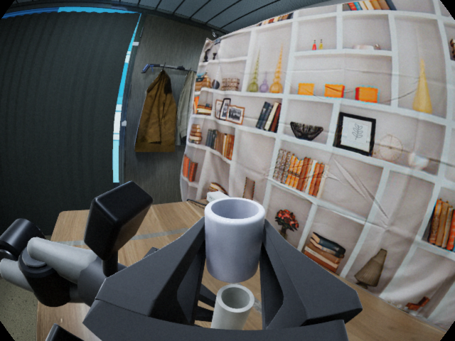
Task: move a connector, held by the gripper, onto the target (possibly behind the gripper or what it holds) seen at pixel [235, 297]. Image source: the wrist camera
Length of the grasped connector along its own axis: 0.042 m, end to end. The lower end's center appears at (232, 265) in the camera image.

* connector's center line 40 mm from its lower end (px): (235, 211)
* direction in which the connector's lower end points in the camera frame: [-0.03, 0.97, 0.23]
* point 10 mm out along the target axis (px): (238, 288)
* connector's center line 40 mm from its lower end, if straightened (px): (242, 212)
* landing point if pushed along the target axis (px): (227, 286)

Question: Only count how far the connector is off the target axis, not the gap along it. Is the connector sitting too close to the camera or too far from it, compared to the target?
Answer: Too far

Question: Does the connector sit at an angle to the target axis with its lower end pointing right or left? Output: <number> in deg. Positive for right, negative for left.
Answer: 6

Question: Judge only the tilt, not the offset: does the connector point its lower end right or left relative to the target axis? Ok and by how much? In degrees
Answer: right, 6°
